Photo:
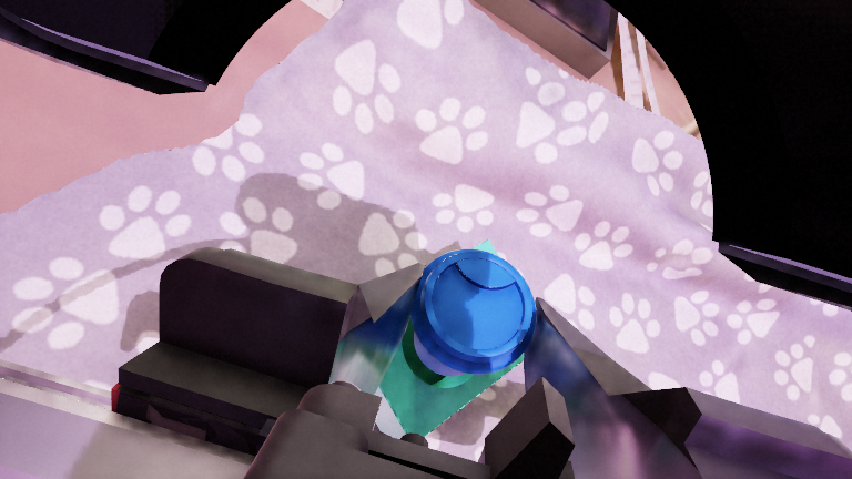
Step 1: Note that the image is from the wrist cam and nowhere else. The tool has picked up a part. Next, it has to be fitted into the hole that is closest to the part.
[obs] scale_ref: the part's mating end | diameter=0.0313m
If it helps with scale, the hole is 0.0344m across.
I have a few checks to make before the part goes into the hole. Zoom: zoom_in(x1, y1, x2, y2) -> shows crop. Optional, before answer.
zoom_in(350, 250, 570, 470)
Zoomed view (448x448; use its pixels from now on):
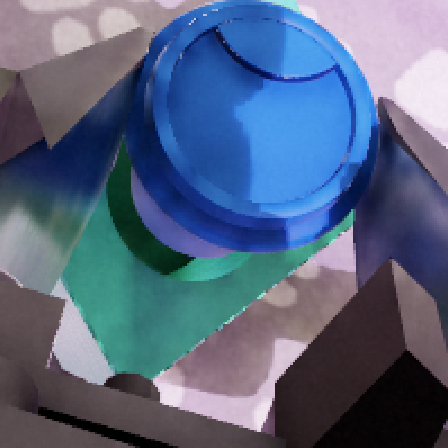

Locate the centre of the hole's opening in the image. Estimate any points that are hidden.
(193, 185)

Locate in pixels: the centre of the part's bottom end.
(202, 184)

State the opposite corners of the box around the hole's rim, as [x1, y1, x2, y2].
[106, 96, 275, 281]

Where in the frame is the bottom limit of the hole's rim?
(209, 279)

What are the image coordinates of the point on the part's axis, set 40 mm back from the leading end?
(255, 115)

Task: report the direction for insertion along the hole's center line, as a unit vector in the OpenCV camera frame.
[-0.33, 0.26, 0.91]

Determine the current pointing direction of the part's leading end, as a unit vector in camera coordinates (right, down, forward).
[-0.15, 0.44, 0.88]

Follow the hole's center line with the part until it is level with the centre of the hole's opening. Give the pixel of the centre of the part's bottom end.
(193, 185)

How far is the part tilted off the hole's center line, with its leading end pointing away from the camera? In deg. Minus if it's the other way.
+8

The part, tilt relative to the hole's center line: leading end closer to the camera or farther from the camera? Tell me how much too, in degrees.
farther, 8°

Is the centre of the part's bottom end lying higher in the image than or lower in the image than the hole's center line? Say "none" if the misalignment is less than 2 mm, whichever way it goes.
none

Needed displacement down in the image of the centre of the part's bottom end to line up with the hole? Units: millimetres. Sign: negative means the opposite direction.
-0.1

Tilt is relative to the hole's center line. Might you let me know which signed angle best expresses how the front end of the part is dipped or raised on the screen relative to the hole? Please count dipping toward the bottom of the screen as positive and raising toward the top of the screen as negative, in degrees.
+12°

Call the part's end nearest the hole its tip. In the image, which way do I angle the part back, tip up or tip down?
Tip up
